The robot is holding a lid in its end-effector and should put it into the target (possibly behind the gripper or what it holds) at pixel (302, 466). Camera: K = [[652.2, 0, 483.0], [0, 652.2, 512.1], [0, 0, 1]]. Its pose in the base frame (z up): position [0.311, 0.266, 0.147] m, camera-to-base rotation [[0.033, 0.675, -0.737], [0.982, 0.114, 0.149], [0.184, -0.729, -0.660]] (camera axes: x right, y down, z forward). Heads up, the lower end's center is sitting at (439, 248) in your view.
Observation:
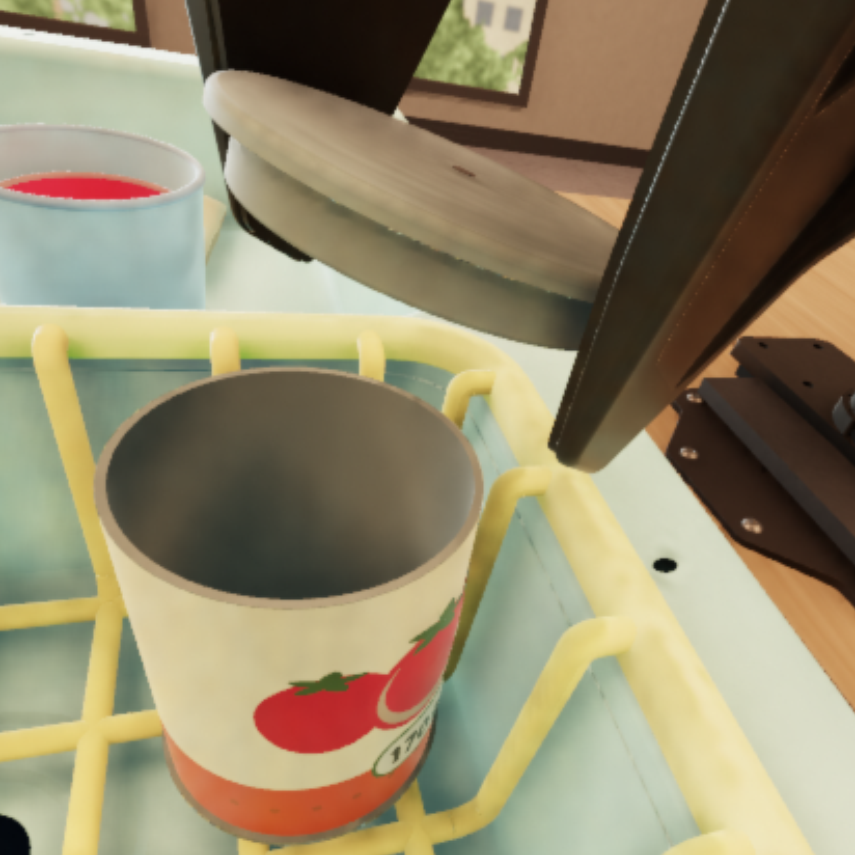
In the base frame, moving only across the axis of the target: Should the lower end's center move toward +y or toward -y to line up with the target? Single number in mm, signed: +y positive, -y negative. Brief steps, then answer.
Move to the right ≈ -13.0 mm, along [-0.06, 1.00, 0.00]
Move further from the camera ≈ -3.9 mm, along [-1.00, -0.06, 0.00]
y: -13.0 × 1.0 + -3.9 × -0.06 = -12.8 mm
=> -12.8
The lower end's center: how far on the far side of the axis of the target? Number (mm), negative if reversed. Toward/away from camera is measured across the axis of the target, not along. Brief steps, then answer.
Lower end at (439, 248), target at (302, 466)
Gap along the axis ≈ 26.8 mm
Pushed straight in, it lands at (410, 455)
Its miss has a component of 19.3 px further from the camera
Scale that way ≈ 5.01 px/mm
Offset = 19.3 / 5.01 = 3.9 mm
=> 3.9
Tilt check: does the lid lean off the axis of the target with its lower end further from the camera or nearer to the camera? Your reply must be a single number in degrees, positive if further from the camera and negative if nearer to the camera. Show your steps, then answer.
If it were straight, the lid would be seen about 70° from end-on
It's seen about 77° from end-on
Its tail end leans 77 - 70 = 7° further from the camera, so its lower end points nearer to the camera
=> -7
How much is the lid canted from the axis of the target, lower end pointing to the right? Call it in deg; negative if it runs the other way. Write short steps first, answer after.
Lower end at (439, 248)
10 mm back along its center line: (475, 144)
If it were straight, that would be at (454, 140)
The difference has a component of 22.6 px to the right
At about 10.8 px/mm, that's 22.6 / 10.8 = 2.1 mm
Its tail end leans asin(2.1 / 10) = 12° that way, so its lower end points to the left
=> -12
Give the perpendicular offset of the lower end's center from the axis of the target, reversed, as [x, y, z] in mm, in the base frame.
[4.6, -12.8, 0.0]
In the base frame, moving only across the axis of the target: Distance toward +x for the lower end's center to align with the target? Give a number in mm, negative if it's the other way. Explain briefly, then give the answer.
Move to the right ≈ -13.0 mm, along [-0.06, 1.00, 0.00]
Move further from the camera ≈ -3.9 mm, along [-1.00, -0.06, 0.00]
x: -13.0 × -0.06 + -3.9 × -1.0 = 4.7 mm
=> 4.7
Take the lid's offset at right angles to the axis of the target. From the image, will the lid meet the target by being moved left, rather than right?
Yes
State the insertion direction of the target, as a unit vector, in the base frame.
[0.00, 0.00, -1.00]
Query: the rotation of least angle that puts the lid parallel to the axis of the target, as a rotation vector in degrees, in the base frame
[12, 6, 0]
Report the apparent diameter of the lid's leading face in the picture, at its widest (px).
430
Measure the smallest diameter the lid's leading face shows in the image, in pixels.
105
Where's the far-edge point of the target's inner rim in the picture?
(318, 373)
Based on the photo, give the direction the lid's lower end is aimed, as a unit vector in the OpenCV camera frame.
[-0.38, 0.76, 0.53]
